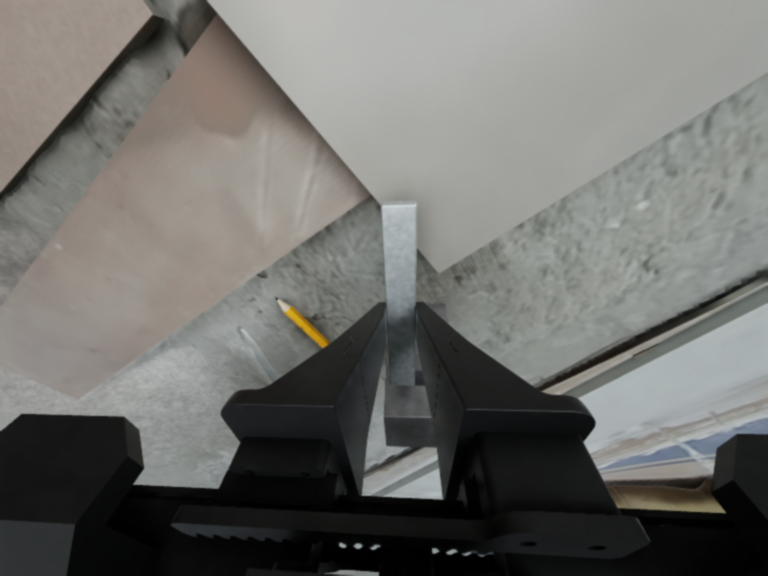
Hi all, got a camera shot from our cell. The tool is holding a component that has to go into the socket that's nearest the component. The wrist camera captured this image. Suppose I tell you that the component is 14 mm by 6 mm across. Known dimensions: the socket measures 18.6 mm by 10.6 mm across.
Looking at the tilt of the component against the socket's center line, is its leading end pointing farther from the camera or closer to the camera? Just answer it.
Closer
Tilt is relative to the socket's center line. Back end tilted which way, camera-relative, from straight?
Away from the camera.
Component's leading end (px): [402, 382]
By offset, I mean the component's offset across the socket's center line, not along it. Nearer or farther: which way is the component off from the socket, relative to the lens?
Nearer
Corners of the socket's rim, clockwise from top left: [395, 370], [426, 370], [427, 385], [395, 385]
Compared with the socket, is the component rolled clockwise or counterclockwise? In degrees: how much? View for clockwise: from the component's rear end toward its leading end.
2.1° clockwise
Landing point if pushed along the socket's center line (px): [402, 386]
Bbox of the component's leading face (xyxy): [389, 377, 414, 386]
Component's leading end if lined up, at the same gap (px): [411, 372]
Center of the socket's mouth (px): [411, 377]
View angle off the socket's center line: 36.4°
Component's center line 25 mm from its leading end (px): [401, 348]
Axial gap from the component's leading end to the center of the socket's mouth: 4.6 mm
